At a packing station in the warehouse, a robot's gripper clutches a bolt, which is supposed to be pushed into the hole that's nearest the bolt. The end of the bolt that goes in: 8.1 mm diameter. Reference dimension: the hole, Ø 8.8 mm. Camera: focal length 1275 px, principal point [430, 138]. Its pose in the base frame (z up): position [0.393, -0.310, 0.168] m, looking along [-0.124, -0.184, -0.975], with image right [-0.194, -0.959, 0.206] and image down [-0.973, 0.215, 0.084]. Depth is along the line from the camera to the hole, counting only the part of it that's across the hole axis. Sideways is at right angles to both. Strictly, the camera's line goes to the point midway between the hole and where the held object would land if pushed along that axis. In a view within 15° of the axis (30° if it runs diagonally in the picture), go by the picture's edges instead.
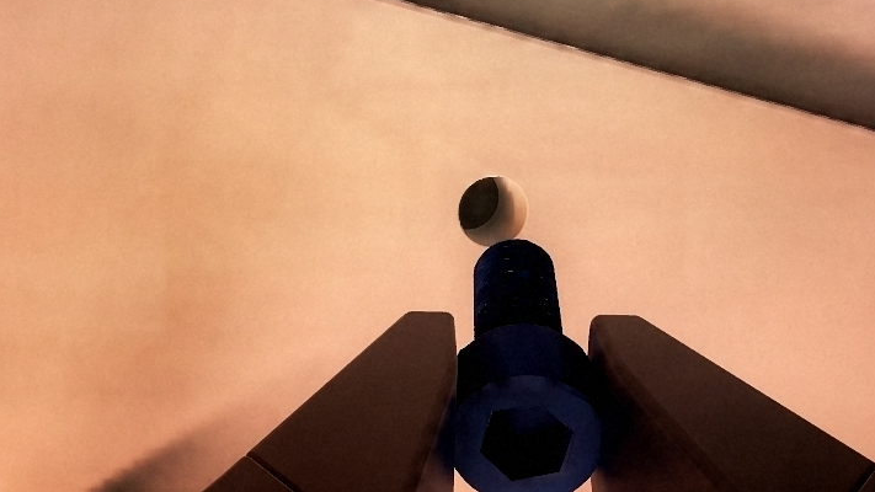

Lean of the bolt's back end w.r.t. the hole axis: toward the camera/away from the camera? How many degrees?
toward, 2 degrees
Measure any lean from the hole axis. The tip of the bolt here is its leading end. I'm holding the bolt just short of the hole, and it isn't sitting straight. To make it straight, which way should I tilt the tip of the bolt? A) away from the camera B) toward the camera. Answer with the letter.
B
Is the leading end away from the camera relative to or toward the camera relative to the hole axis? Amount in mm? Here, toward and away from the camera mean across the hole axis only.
toward, 5.9 mm
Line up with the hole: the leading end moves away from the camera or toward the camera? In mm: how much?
away, 5.9 mm
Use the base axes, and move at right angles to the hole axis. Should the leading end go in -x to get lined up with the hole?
yes
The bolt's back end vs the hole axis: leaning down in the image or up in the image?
down
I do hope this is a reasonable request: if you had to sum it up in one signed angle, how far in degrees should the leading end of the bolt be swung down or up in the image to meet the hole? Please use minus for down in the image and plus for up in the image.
-22°
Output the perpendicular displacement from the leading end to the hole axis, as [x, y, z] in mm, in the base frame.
[-0.7, -7.5, 0.0]
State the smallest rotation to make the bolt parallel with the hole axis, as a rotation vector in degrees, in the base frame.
[16, 15, 0]
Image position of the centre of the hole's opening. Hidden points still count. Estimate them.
[493, 211]
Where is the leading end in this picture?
[513, 272]
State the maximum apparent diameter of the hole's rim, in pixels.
70 px
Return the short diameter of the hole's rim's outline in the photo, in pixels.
66 px
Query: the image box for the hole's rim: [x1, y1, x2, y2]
[459, 177, 526, 245]
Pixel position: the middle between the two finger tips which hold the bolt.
[509, 372]
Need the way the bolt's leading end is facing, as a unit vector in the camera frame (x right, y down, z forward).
[0.03, -0.38, 0.92]
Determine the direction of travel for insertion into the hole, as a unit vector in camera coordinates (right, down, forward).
[-0.21, -0.08, 0.97]
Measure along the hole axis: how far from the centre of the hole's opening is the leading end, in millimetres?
36.6 mm
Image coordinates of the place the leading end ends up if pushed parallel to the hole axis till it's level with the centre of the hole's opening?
[436, 219]
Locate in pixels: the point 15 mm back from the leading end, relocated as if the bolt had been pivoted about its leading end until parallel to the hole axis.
[559, 303]
